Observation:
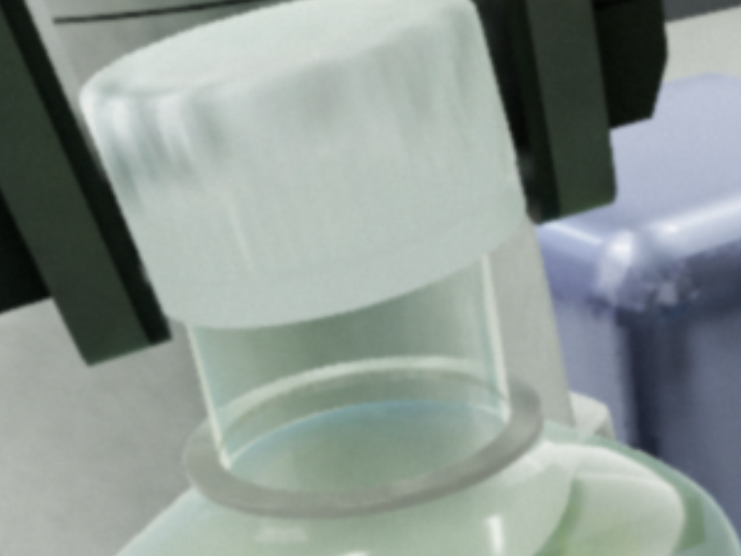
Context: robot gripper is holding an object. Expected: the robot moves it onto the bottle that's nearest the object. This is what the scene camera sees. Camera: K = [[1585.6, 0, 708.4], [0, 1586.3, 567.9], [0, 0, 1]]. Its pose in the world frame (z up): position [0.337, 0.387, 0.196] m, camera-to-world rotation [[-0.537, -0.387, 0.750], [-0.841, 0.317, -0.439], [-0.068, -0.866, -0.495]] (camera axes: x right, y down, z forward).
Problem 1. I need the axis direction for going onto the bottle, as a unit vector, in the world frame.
[0.00, 0.00, -1.00]

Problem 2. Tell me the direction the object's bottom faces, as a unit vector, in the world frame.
[-0.03, -0.12, -0.99]

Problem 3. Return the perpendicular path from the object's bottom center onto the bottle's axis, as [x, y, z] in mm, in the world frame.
[0.5, 0.8, 0.0]

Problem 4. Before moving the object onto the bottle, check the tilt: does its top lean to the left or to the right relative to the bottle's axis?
Left

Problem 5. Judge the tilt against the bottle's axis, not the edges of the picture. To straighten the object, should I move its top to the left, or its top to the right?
Top to the right

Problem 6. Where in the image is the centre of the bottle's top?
(365, 424)

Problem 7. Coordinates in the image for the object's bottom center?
(342, 247)

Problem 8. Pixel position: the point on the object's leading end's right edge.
(524, 199)

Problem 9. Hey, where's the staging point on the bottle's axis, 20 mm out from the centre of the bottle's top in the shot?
(323, 205)

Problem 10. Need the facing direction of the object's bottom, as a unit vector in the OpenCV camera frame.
[0.18, 0.83, 0.52]

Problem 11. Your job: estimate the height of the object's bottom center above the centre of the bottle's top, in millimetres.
16

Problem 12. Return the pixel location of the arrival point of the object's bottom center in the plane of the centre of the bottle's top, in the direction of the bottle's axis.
(375, 423)

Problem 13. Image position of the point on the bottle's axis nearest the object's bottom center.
(331, 248)
